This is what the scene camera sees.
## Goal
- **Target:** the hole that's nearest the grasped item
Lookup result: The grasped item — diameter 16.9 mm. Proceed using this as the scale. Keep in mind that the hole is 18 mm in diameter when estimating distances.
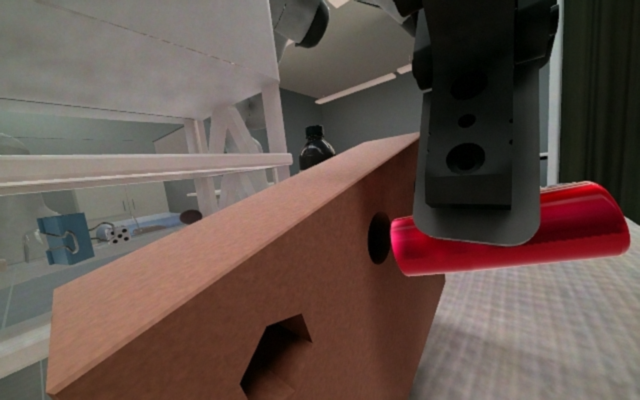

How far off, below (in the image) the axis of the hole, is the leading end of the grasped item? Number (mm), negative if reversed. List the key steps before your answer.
Leading end at [401, 246], hole at [380, 237]
Gap along the axis ≈ 8.6 mm
Pushed straight in, it lands at [375, 242]
Its miss has a component of 6.0 px toward the bottom of the picture
Scale that way ≈ 3.04 px/mm
Offset = 6.0 / 3.04 = 2.0 mm
Answer: 2.0

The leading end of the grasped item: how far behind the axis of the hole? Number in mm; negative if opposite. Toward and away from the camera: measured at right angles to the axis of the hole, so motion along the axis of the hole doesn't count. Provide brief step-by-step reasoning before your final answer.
Leading end at [401, 246], hole at [380, 237]
Gap along the axis ≈ 8.6 mm
Pushed straight in, it lands at [375, 242]
Its miss has a component of 4.4 px toward the viewer
Scale that way ≈ 1.36 px/mm
Offset = 4.4 / 1.36 = 3.2 mm
Answer: -3.2

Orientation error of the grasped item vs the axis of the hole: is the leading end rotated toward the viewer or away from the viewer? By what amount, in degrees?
2° toward

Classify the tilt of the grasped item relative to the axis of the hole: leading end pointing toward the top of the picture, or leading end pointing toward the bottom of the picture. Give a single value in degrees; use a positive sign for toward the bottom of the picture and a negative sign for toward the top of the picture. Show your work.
Leading end at [401, 246]
30 mm back along its center line: [533, 227]
If it were straight, that would be at [541, 265]
The difference has a component of 38.3 px toward the top of the picture
At about 4.59 px/mm, that's 38.3 / 4.59 = 8.3 mm
Its rear end leans asin(8.3 / 30) = 16° that way, so its leading end points toward the bottom of the picture
Answer: 16

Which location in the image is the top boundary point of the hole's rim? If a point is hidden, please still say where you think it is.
[382, 211]

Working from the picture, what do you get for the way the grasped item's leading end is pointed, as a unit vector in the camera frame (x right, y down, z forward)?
[-0.79, 0.26, 0.56]

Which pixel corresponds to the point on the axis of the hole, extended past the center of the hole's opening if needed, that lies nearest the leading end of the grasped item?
[406, 240]
